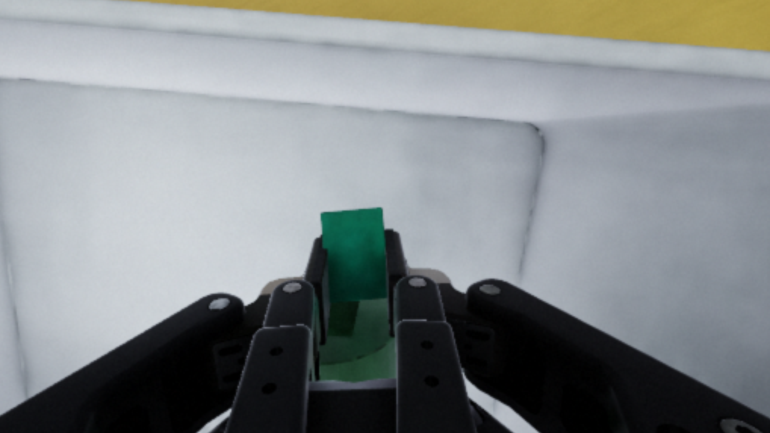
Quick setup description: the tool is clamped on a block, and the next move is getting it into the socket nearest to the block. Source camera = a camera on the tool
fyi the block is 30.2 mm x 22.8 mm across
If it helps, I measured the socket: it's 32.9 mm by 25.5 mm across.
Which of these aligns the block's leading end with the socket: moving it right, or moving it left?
left
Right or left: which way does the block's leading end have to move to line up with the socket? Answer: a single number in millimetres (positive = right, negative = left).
-13.6
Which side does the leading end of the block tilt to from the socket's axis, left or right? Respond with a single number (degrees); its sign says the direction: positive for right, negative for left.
+4
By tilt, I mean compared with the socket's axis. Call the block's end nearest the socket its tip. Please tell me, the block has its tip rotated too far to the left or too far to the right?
Too far to the right.
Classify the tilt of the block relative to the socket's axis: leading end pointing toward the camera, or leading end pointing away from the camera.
toward
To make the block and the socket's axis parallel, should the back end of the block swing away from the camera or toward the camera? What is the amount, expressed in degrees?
toward, 17°
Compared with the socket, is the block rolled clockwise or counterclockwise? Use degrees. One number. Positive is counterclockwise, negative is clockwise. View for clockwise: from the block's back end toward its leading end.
+6
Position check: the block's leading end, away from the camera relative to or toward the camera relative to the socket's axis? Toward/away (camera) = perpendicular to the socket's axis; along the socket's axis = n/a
toward
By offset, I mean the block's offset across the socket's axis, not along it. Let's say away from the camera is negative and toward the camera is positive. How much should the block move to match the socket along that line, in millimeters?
-5.3 mm
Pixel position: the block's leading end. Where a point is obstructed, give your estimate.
(359, 291)
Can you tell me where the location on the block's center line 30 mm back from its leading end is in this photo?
(353, 216)
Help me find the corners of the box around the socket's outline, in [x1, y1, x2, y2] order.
[284, 290, 361, 337]
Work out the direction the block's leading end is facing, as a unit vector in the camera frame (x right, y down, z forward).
[0.09, 0.99, -0.07]
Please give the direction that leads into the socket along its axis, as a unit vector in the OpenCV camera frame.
[0.00, 0.98, 0.21]
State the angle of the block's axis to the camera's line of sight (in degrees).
78°
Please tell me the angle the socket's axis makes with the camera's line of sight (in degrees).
59°
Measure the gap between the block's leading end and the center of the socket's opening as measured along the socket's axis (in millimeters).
11.2 mm
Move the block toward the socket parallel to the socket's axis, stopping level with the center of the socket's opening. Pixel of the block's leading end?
(359, 317)
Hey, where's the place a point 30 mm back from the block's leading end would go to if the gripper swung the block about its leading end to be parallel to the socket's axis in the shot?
(359, 219)
